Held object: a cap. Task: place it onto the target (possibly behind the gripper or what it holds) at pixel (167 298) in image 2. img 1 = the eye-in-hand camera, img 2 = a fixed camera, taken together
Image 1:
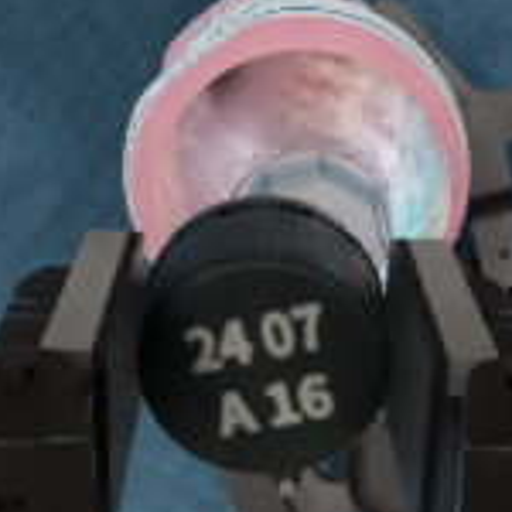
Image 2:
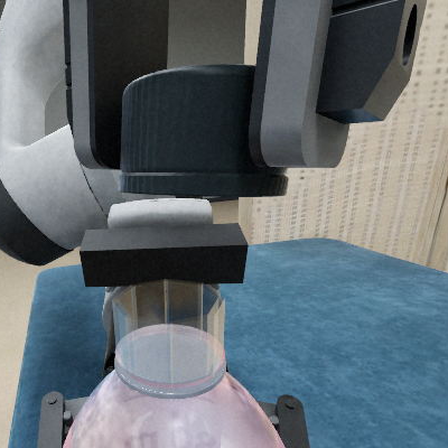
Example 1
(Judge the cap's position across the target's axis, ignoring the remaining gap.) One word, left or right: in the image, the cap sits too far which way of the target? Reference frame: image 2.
right
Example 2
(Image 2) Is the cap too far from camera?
No
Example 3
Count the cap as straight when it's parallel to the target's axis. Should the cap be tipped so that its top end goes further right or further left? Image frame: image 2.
left
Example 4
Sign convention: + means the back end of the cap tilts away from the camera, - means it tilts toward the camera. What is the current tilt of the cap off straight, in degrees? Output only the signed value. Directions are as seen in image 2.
+5
